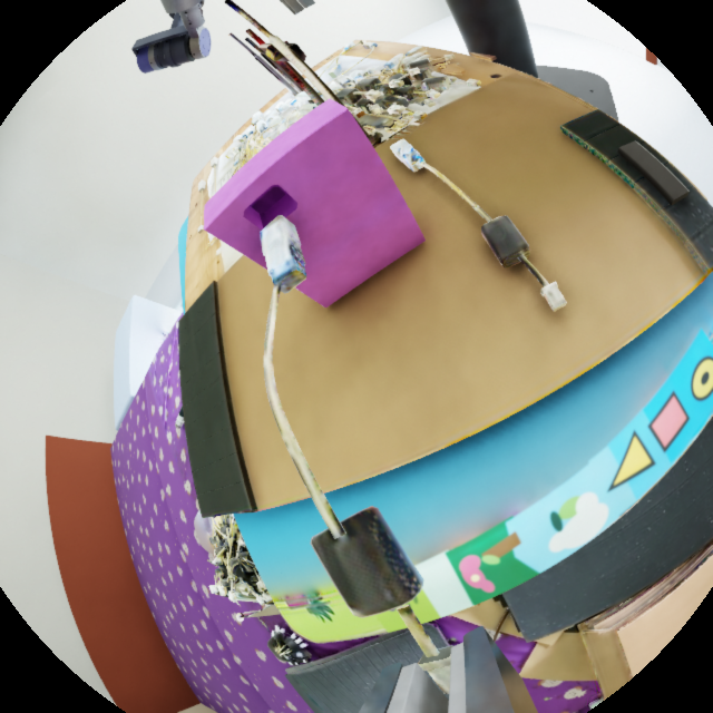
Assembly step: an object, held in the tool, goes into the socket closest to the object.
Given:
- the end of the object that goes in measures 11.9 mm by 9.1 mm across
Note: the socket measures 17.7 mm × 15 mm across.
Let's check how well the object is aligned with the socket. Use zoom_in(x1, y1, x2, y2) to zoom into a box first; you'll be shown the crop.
zoom_in(200, 140, 370, 310)
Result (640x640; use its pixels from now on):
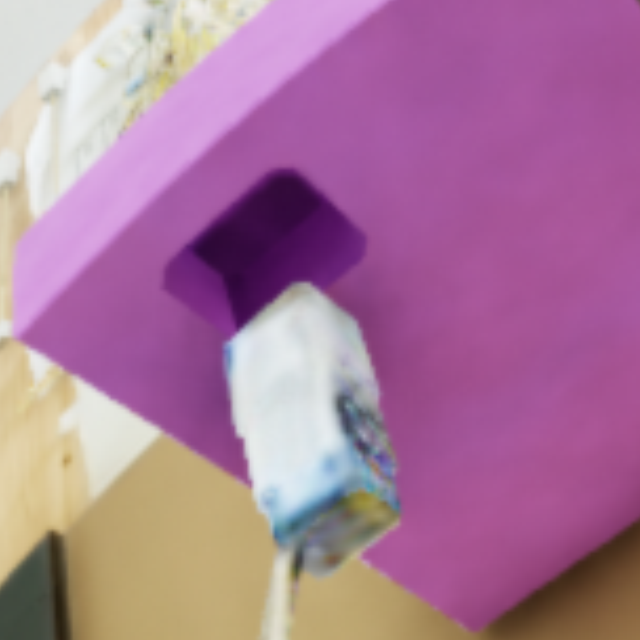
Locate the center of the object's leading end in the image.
[288, 334]
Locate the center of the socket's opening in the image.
[265, 260]
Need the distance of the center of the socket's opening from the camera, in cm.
11.6 cm
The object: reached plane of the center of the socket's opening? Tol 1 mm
no
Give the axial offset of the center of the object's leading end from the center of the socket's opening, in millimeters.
5.8 mm
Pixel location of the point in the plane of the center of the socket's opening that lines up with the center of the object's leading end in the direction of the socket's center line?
[278, 304]
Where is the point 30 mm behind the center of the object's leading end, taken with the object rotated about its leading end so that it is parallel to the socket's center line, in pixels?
[355, 537]
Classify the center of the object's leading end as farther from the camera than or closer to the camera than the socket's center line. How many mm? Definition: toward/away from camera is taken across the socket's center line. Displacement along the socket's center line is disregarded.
farther, 5.7 mm
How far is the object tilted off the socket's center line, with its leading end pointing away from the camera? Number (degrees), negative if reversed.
1
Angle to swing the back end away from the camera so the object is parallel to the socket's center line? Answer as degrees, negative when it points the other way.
1
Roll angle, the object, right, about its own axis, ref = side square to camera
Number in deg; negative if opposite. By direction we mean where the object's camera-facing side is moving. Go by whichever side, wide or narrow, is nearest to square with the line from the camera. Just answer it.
-30
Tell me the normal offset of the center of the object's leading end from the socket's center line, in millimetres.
5.7 mm
